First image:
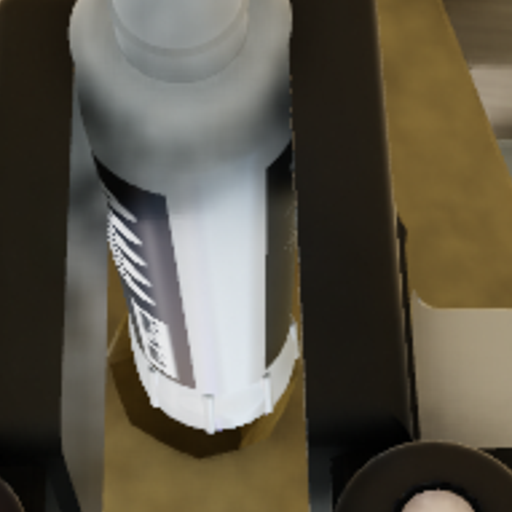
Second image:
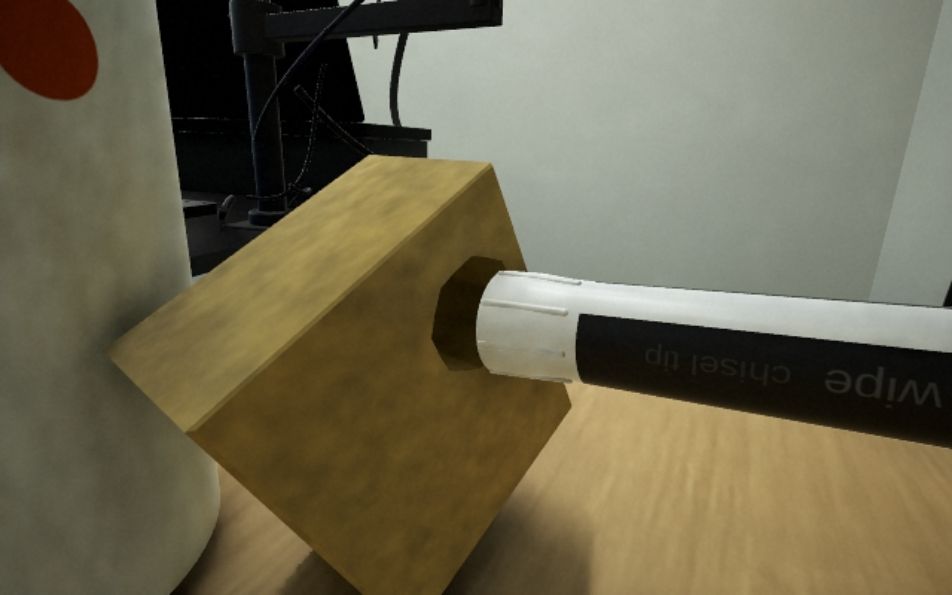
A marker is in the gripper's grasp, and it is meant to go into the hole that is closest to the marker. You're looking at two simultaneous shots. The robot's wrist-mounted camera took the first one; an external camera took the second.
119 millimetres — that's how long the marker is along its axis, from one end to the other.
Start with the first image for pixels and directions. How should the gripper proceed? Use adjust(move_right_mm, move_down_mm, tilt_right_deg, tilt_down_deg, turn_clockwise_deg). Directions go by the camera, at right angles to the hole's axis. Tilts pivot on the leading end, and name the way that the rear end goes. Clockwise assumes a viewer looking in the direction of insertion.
adjust(-0.2, -0.5, 12, -2, 0)
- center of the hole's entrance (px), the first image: (203, 363)
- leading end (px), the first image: (215, 352)
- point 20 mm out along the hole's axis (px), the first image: (235, 314)
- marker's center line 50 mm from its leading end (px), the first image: (202, 219)
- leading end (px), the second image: (501, 321)
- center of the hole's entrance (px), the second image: (476, 314)
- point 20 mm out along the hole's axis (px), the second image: (562, 342)
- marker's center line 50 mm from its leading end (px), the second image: (820, 361)
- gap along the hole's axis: 6.6 mm
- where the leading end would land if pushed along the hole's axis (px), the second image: (475, 313)
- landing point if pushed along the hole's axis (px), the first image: (205, 367)
